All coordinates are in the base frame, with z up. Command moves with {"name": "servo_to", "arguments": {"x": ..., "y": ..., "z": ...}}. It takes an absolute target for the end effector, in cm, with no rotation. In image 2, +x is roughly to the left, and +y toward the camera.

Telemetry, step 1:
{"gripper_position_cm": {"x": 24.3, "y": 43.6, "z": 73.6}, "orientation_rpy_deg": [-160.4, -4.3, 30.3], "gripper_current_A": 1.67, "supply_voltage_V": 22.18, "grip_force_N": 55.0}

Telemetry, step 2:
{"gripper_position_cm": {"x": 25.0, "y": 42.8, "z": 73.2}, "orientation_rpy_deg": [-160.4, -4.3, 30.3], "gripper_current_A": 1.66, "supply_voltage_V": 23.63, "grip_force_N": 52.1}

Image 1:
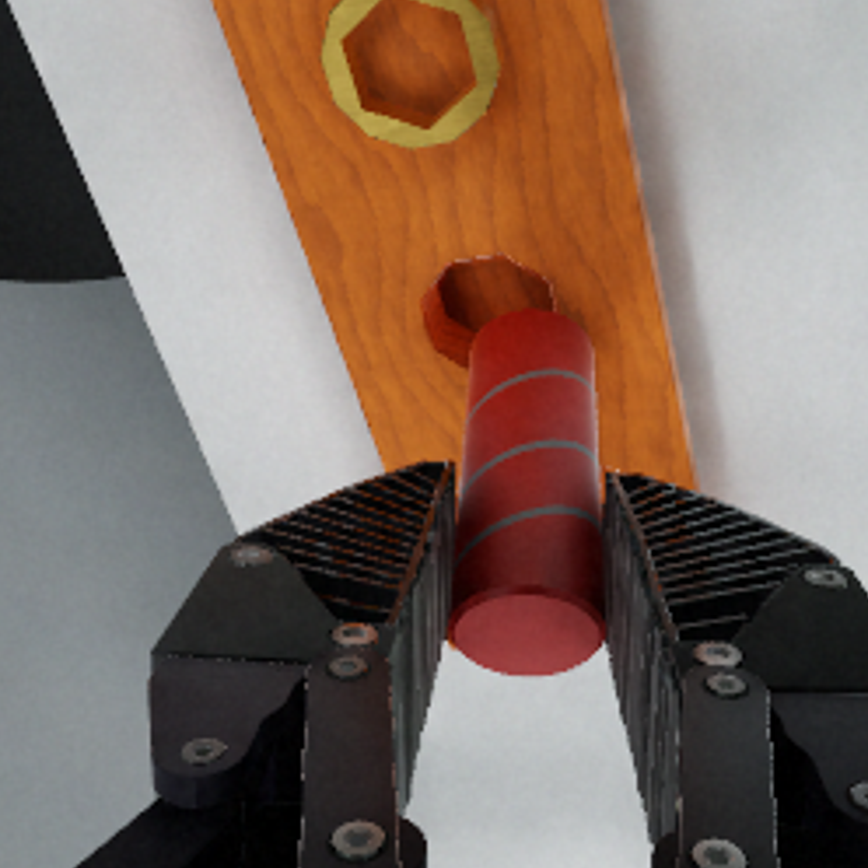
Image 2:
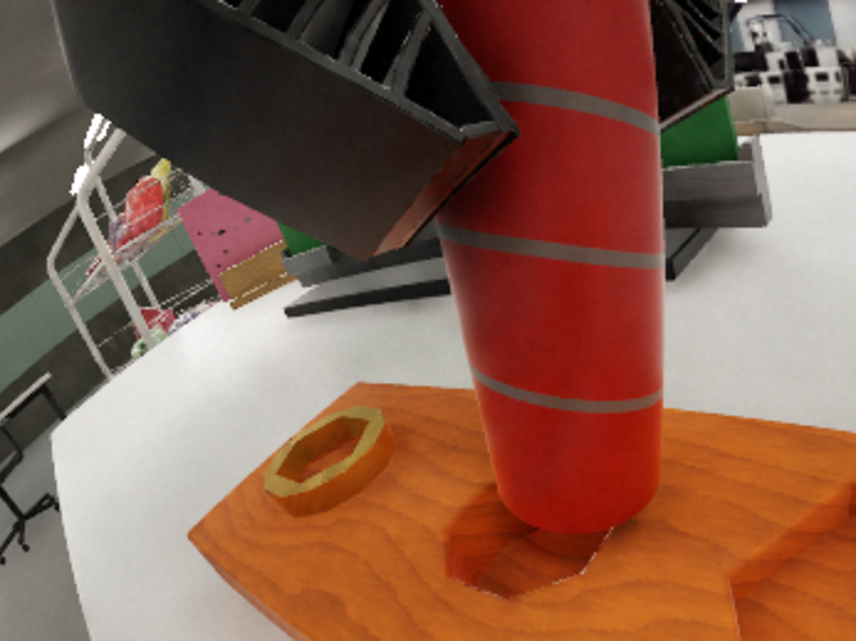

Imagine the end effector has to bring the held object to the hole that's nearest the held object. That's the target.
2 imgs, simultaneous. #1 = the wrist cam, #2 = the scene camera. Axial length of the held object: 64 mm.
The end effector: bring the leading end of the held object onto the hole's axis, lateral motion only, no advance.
{"name": "servo_to", "arguments": {"x": 26.0, "y": 42.9, "z": 73.2}}
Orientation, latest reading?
[-160.4, -4.3, 30.3]
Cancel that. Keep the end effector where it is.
{"name": "servo_to", "arguments": {"x": 25.0, "y": 42.8, "z": 73.2}}
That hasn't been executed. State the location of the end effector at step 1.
{"x": 24.3, "y": 43.6, "z": 73.6}
